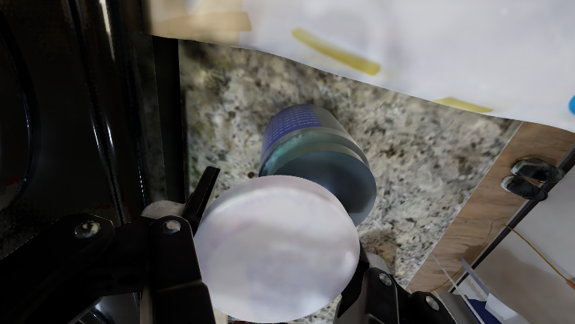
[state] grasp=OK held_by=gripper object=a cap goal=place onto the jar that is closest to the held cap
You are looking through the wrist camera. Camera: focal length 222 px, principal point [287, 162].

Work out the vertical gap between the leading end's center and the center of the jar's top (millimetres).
22
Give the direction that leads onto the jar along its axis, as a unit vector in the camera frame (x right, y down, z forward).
[-0.05, -0.48, 0.88]
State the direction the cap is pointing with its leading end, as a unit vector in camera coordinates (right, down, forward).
[-0.11, -0.33, 0.94]
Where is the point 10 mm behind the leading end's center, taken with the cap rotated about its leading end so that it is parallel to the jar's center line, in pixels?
[275, 265]
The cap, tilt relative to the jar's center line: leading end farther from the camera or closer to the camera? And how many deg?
9 deg farther
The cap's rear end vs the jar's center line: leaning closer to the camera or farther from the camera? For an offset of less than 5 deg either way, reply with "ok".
Closer
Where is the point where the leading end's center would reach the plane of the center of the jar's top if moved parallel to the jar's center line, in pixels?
[275, 209]
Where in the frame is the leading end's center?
[275, 244]
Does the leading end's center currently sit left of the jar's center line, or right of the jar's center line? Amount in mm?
23 mm left
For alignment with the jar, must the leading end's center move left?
No
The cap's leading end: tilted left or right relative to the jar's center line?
Left
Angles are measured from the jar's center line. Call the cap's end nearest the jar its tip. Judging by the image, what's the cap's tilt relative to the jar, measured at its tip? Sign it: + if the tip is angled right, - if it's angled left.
-5°
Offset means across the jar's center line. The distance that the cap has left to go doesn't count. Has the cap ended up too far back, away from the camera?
Yes
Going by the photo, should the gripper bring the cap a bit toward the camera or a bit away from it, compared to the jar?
A bit toward the camera, 1 mm.
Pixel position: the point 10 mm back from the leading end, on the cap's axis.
[277, 262]
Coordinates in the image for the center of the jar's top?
[319, 202]
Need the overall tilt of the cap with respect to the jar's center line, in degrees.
10
